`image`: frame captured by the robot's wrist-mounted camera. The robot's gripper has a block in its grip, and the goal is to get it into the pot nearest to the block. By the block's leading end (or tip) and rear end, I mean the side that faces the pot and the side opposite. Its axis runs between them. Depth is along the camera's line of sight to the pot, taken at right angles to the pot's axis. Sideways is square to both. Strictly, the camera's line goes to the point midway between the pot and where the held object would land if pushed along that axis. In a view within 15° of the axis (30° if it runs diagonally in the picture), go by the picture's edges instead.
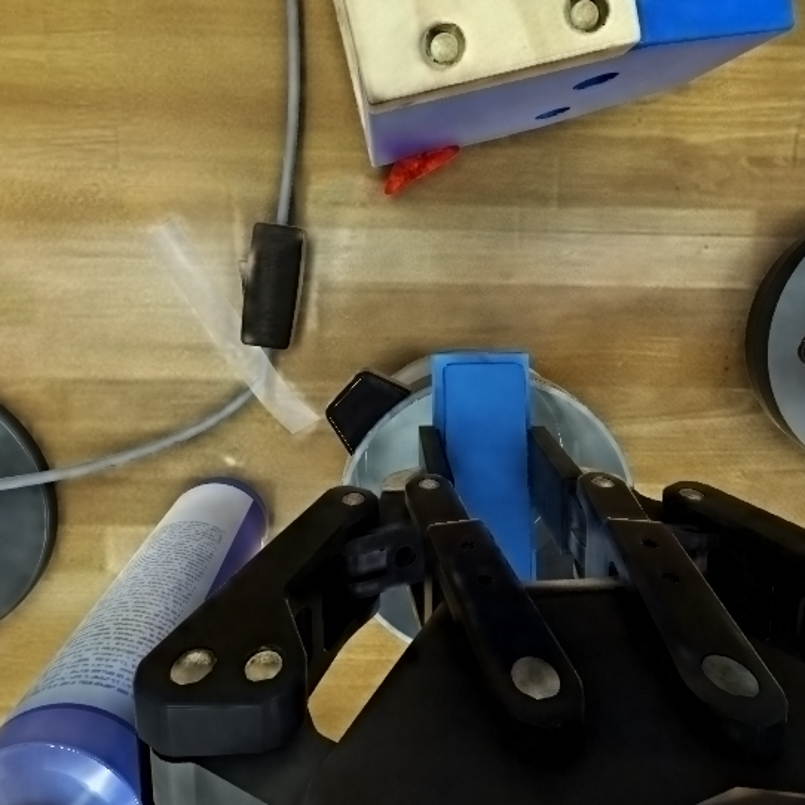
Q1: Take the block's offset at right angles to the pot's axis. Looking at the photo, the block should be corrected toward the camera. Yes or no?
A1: No
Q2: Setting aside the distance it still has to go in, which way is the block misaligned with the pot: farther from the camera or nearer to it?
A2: Nearer
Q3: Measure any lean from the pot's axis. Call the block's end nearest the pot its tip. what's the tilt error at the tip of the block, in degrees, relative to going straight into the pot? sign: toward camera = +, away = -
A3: -10°
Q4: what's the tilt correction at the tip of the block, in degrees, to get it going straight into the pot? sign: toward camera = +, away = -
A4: +10°
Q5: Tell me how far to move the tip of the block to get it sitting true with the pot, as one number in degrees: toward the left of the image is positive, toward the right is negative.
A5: -4°
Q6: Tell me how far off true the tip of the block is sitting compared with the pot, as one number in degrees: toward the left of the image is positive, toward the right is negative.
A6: 4°
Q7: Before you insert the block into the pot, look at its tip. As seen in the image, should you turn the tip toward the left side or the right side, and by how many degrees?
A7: The right side, 4 degrees
